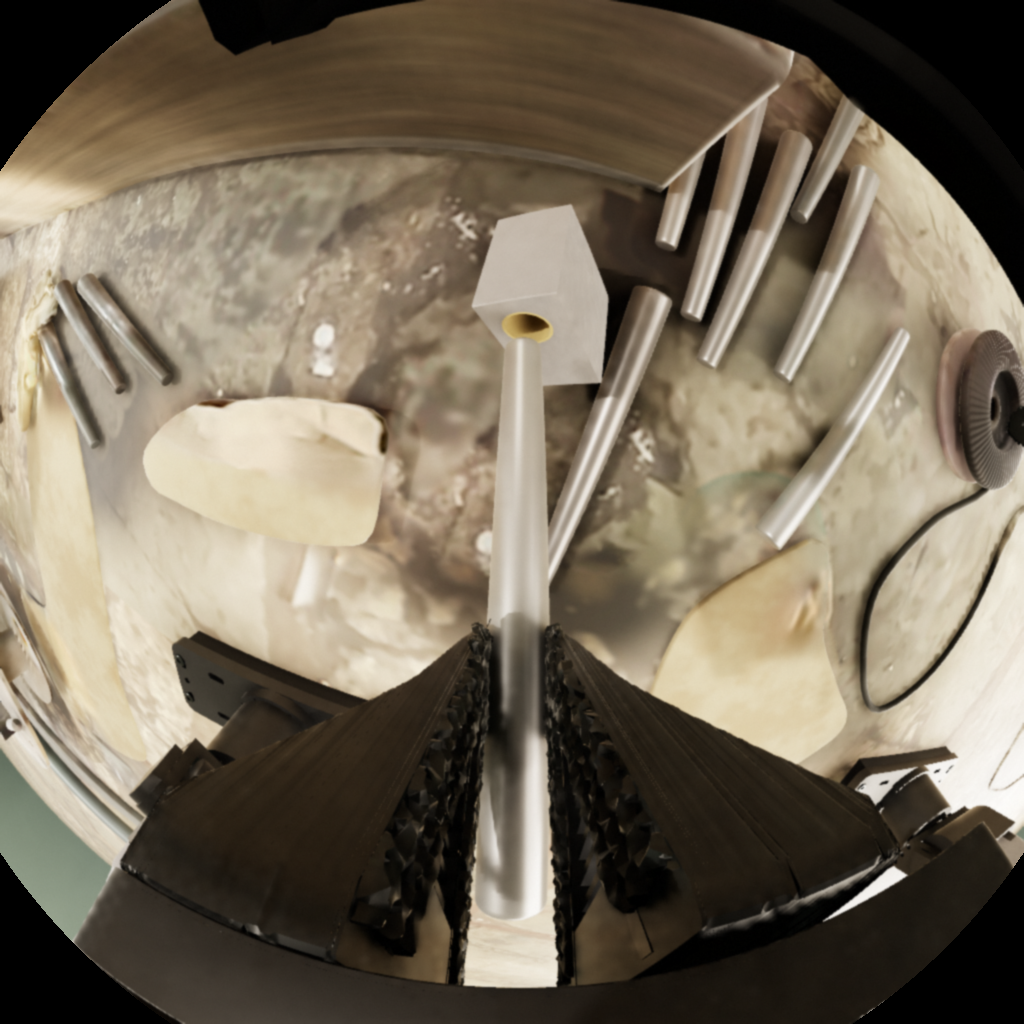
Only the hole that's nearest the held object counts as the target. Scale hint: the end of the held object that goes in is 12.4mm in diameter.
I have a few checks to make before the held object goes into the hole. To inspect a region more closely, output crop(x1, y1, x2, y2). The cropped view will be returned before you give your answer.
crop(390, 230, 650, 490)
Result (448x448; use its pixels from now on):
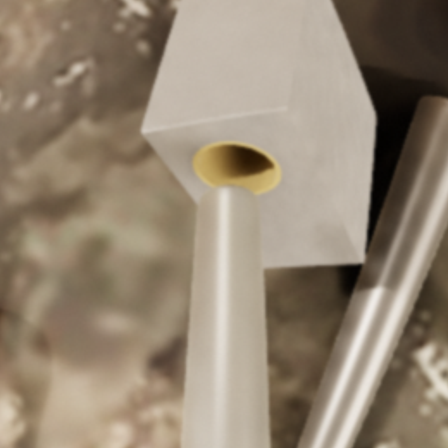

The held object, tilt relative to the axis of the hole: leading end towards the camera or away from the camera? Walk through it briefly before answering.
If it were straight, the held object would be seen about 56° from end-on
It's seen about 53° from end-on
Its tail end leans 56 - 53 = 3° towards the camera, so its leading end points away from the camera
Final answer: Away

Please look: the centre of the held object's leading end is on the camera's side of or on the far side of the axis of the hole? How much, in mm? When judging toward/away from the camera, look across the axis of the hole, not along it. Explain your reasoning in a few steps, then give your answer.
Leading end at (229,201), hole at (236,169)
Gap along the axis ≈ 9.5 mm
Pushed straight in, it lands at (237,157)
Its miss has a component of 11.7 px towards the camera
Scale that way ≈ 3.34 px/mm
Offset = 11.7 / 3.34 = 3.5 mm
Final answer: 3.5 mm to the camera's side

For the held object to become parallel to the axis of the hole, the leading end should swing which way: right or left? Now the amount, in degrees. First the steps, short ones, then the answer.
Leading end at (229,201)
30 mm back along its center line: (227,361)
If it were straight, that would be at (197,362)
The difference has a component of 28.2 px right
At about 6.65 px/mm, that's 28.2 / 6.65 = 4.2 mm
Its tail end leans asin(4.2 / 30) = 8° that way, so its leading end points left
Final answer: 8° right

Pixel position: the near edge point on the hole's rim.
(241,145)

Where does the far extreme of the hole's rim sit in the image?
(232,191)

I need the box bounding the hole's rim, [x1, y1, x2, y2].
[197, 144, 276, 192]

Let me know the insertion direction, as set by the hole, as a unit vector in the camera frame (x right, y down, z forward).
[0.17, -0.96, 0.21]
